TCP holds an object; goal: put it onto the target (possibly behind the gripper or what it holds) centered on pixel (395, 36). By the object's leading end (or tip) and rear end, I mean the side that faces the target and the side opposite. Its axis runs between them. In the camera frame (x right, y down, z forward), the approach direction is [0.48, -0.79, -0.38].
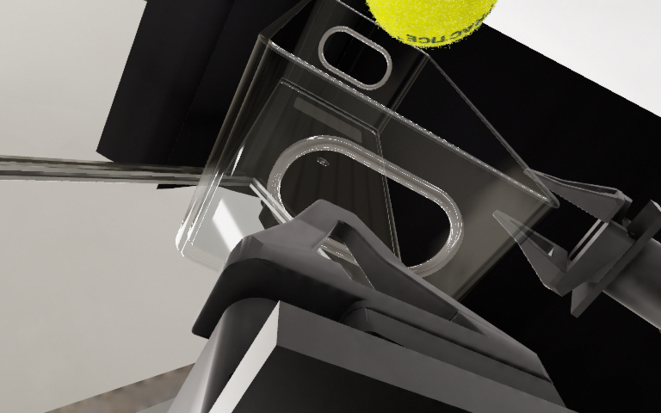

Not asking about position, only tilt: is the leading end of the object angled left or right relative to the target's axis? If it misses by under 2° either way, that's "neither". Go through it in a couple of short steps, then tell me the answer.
Leading end at [388, 49]
50 mm back along its center line: [340, 132]
If it were straight, that would be at [339, 133]
The difference has a component of 0.6 px left
At about 1.82 px/mm, that's 0.6 / 1.82 = 0.3 mm
Its rear end leans asin(0.3 / 50) = 0° that way
Final answer: neither
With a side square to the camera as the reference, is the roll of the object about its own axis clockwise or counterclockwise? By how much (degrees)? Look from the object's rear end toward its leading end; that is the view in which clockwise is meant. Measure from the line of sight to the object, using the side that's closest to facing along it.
Clockwise, 9°
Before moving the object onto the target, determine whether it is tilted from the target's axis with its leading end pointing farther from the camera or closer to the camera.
Closer
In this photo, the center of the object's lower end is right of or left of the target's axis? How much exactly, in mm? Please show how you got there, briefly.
Leading end at [388, 49], target at [395, 36]
Gap along the axis ≈ 7.4 mm
Pushed straight on, it lands at [396, 36]
Its miss has a component of 0.3 px right
Scale that way ≈ 2.01 px/mm
Offset = 0.3 / 2.01 = 0.1 mm
Final answer: Right, 0.1 mm
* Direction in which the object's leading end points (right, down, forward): [0.48, -0.77, -0.43]
